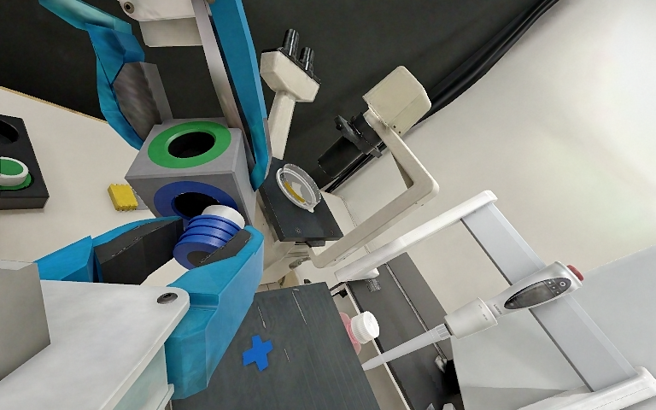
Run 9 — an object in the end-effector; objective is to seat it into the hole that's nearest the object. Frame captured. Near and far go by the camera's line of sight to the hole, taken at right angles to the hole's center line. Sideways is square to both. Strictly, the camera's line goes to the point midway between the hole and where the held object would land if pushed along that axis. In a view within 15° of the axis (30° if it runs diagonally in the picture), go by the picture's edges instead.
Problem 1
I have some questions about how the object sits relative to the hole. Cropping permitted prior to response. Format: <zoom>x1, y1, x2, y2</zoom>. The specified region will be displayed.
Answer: <zoom>150, 160, 300, 310</zoom>
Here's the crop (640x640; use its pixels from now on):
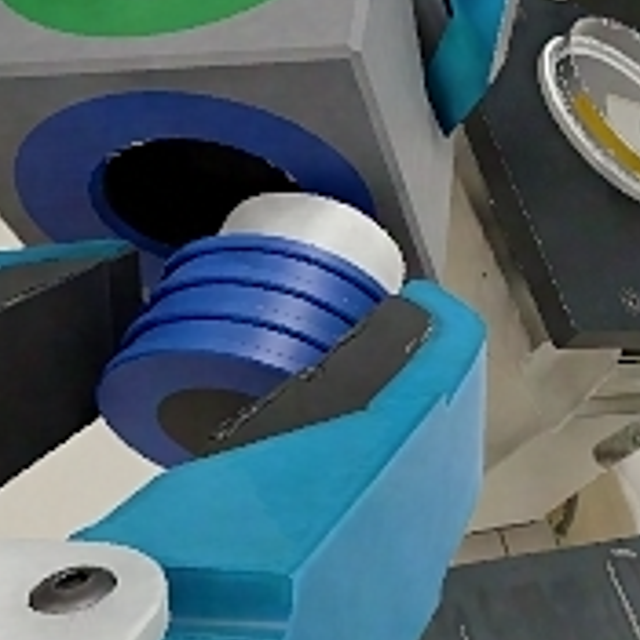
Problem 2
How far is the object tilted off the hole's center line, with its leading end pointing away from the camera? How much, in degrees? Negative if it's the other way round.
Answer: 1
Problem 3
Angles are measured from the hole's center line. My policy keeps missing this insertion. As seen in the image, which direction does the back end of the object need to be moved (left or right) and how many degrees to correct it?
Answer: Right, 11 degrees
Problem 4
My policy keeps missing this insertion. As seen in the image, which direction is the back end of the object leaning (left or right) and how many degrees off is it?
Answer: Left, 11 degrees
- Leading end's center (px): (317, 250)
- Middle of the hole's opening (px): (203, 207)
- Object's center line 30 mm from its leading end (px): (256, 384)
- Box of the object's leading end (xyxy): [226, 188, 405, 305]
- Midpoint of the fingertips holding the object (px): (277, 348)
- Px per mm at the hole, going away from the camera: 3.5
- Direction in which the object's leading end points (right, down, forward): [0.04, -0.70, 0.71]
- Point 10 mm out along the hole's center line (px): (191, 251)
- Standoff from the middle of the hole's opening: 4.1 mm
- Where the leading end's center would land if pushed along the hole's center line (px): (320, 232)
